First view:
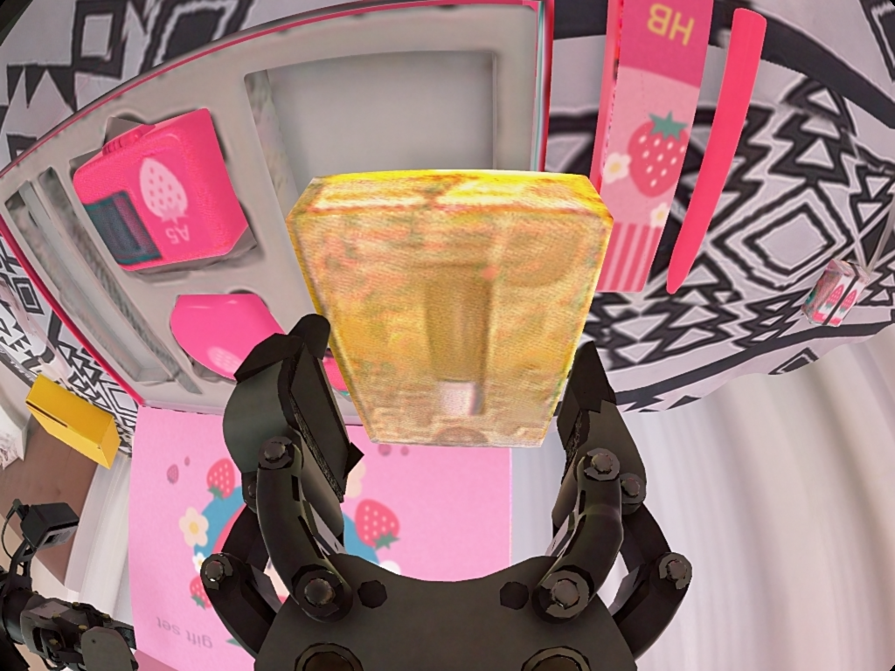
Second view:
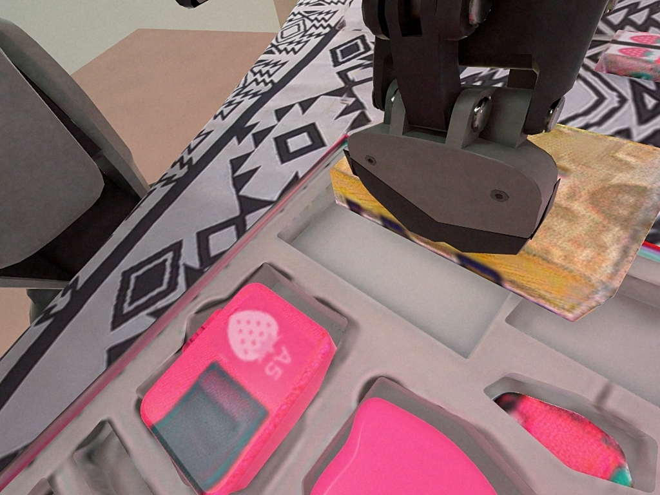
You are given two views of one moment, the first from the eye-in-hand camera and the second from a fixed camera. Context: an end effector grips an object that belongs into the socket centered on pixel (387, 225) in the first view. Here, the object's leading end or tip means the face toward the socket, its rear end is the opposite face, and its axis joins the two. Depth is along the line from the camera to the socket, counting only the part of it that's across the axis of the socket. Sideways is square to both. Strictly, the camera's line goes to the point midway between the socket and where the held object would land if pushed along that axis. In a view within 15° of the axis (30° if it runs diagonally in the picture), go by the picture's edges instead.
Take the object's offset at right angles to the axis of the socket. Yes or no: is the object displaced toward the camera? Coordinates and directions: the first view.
No
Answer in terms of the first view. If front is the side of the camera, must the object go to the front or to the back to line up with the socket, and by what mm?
To the front, 22.7 mm.
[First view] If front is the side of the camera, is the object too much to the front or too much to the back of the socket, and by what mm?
Too much to the back, 22.7 mm.
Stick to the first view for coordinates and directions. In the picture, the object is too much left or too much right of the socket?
Too much right
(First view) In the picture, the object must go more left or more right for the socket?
More left
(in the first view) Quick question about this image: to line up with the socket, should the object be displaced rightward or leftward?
It should be displaced leftward.
